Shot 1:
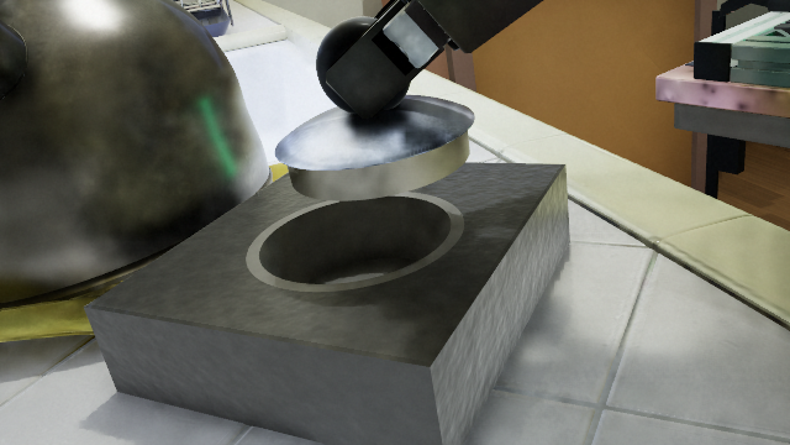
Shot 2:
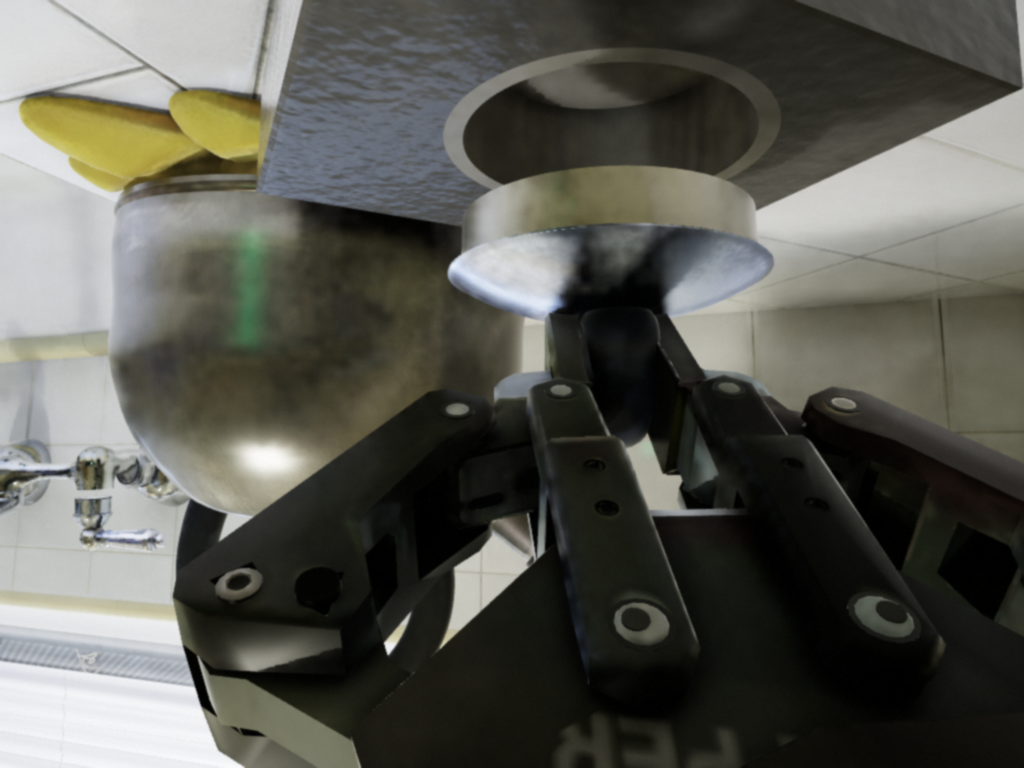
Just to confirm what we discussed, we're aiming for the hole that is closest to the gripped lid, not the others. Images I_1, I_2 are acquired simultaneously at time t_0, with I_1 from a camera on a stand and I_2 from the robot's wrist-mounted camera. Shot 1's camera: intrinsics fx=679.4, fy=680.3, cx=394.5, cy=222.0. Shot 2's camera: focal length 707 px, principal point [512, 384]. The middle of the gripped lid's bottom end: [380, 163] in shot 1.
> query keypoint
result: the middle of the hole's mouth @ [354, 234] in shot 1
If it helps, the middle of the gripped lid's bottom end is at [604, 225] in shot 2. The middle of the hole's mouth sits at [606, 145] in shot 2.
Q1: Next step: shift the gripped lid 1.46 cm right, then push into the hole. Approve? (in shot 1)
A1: Not yet. That move goes the wrong way. Move the gripped lid 1.46 cm left. Then push it straight in.
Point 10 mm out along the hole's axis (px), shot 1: [350, 211]
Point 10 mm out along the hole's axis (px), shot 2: [606, 181]
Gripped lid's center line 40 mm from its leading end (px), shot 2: [606, 392]
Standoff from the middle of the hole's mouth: 2.71 cm
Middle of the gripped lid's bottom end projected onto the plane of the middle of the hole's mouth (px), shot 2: [604, 118]
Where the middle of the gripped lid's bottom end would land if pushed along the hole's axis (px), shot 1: [391, 227]
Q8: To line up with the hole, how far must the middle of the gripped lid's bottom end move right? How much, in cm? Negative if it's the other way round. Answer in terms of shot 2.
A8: 0.06
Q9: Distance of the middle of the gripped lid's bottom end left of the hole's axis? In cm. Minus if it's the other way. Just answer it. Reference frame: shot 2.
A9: 0.06
